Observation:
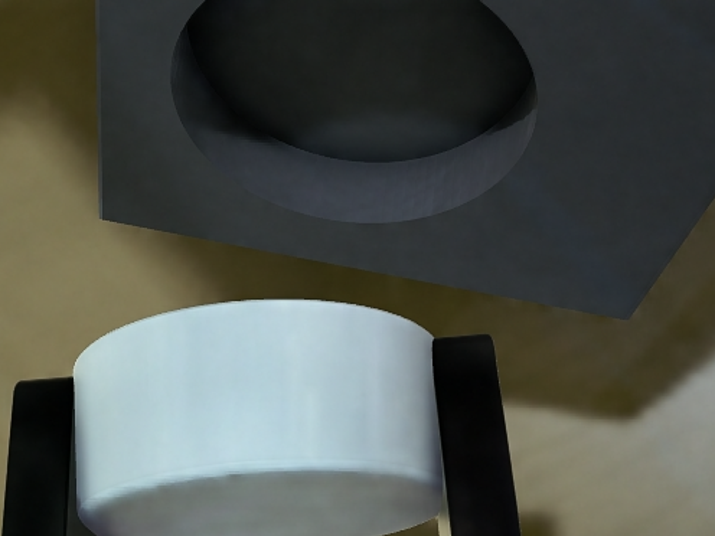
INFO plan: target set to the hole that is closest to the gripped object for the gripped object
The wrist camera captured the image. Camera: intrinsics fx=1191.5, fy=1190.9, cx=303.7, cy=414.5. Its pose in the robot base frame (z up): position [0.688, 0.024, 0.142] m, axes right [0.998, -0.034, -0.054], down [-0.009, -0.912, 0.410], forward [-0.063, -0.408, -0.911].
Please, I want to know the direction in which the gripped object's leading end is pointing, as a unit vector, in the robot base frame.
[-0.08, 0.75, -0.66]
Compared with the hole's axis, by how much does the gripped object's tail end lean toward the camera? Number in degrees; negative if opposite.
-11
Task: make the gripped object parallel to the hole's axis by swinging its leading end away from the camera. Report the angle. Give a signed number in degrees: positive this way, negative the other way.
11
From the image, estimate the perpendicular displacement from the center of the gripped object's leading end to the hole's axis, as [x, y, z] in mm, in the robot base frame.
[8.2, 10.2, 8.6]
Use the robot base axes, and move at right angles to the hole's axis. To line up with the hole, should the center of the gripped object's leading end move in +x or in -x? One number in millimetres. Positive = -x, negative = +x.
-8.2
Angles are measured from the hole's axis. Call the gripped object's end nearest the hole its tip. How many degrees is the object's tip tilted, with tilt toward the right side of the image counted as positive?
-12°
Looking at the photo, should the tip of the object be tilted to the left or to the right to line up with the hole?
To the right.
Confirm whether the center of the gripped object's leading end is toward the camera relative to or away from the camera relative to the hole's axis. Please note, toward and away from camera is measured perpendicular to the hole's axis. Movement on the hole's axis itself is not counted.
away
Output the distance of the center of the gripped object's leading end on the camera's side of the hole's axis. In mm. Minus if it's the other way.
-14.5
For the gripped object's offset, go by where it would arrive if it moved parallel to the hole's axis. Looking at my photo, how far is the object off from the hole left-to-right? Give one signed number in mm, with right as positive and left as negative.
-6.1 mm
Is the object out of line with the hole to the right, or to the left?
left
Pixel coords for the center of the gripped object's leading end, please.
(258, 369)
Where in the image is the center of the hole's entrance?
(351, 106)
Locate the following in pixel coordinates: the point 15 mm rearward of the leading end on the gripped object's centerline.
(265, 489)
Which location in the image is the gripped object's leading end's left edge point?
(73, 376)
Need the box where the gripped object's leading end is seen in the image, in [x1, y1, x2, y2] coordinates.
[74, 298, 439, 423]
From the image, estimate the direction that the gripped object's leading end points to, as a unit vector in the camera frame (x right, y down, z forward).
[-0.07, -0.95, 0.30]
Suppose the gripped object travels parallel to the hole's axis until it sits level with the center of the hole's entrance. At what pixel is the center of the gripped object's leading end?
(292, 174)
